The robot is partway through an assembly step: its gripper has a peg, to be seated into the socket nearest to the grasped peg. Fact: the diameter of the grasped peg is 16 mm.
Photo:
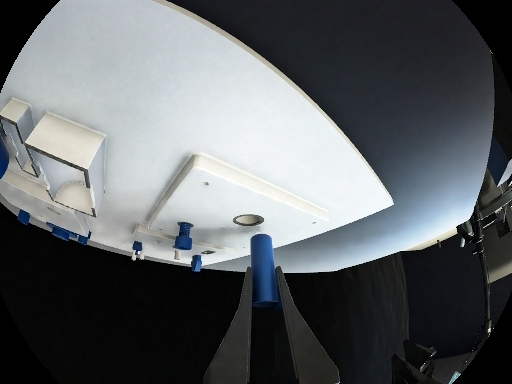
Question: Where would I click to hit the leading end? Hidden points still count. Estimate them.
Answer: x=261, y=239

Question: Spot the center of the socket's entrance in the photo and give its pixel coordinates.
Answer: x=248, y=220

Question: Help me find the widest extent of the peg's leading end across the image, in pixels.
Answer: 22 px

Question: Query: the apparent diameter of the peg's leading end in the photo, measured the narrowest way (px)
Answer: 12 px

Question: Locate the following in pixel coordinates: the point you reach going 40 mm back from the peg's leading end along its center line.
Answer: x=264, y=291

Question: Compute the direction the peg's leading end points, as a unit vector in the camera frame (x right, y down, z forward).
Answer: [-0.03, -0.66, 0.75]

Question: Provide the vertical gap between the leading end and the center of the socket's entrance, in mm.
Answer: 10.0 mm

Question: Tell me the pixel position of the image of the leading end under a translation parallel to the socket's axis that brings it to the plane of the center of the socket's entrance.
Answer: x=260, y=226

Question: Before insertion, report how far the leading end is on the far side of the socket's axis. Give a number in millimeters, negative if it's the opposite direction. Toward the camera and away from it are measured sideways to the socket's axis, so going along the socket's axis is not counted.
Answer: 13.8

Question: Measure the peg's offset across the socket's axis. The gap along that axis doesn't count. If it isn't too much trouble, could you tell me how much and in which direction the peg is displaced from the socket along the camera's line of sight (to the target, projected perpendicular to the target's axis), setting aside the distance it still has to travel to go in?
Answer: 13.8 mm away from the camera

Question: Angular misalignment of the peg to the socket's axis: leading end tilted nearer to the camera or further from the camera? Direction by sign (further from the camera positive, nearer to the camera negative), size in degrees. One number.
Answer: 18
